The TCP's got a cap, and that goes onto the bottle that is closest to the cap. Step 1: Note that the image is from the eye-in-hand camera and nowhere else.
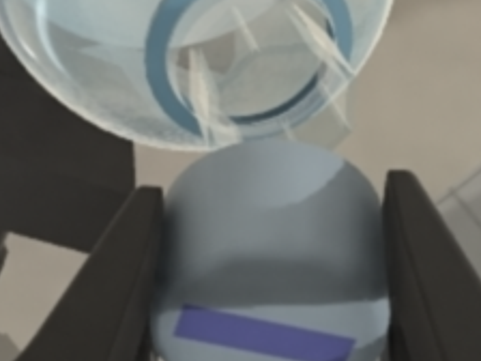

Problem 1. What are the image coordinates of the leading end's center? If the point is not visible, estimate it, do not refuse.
(272, 225)
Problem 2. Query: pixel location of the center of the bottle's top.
(283, 112)
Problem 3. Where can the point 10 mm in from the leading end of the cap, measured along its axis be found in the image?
(271, 285)
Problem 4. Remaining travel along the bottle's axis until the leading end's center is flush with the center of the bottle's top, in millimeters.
15.5 mm
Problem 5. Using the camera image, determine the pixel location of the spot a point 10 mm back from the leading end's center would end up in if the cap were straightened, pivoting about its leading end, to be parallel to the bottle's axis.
(293, 275)
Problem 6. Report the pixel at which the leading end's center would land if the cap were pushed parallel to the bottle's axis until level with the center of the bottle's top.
(244, 160)
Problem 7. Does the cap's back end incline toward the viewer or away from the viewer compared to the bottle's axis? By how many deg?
1.4 deg away
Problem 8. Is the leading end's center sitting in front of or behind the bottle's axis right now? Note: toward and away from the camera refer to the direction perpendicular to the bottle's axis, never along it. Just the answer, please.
Behind
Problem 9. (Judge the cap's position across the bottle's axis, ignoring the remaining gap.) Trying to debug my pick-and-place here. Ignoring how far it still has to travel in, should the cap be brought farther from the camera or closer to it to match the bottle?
Closer
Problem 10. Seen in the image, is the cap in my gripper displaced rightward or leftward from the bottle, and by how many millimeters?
Leftward, 7.6 mm
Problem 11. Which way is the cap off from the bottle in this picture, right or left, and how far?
Left, 7.6 mm
